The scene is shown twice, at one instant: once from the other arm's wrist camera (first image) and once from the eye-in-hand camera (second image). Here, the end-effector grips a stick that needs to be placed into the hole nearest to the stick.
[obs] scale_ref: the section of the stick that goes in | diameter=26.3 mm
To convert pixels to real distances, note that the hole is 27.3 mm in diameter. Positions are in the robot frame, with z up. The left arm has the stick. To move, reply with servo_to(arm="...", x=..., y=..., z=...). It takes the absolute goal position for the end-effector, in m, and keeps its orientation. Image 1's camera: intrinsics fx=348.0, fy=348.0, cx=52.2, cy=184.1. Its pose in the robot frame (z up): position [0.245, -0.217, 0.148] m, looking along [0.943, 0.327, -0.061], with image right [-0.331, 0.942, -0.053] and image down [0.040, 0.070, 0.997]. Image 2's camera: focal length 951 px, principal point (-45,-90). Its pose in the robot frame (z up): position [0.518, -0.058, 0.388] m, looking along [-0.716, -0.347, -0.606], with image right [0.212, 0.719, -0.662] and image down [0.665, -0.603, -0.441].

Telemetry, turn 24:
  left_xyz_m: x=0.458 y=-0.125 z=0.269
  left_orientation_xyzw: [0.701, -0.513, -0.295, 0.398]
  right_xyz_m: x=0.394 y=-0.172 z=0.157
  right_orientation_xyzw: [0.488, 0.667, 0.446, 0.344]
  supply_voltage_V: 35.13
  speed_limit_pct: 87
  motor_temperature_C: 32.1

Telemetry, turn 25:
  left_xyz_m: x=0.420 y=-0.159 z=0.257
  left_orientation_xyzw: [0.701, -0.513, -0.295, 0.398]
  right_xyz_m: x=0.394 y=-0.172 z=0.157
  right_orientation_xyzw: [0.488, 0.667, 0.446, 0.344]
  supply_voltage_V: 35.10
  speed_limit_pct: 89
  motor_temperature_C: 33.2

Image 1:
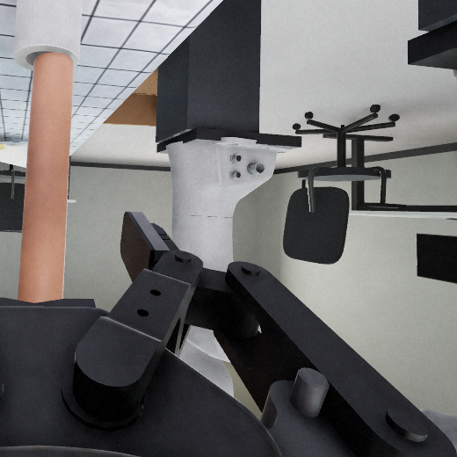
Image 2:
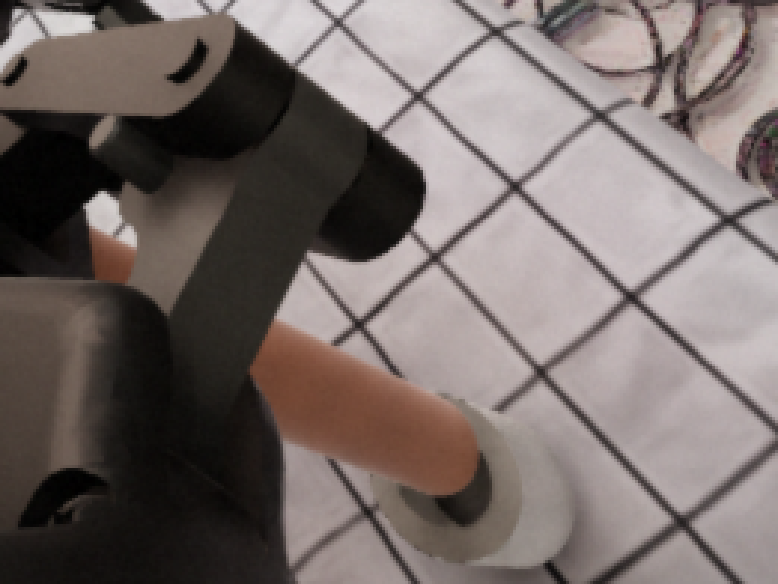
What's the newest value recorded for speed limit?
89%
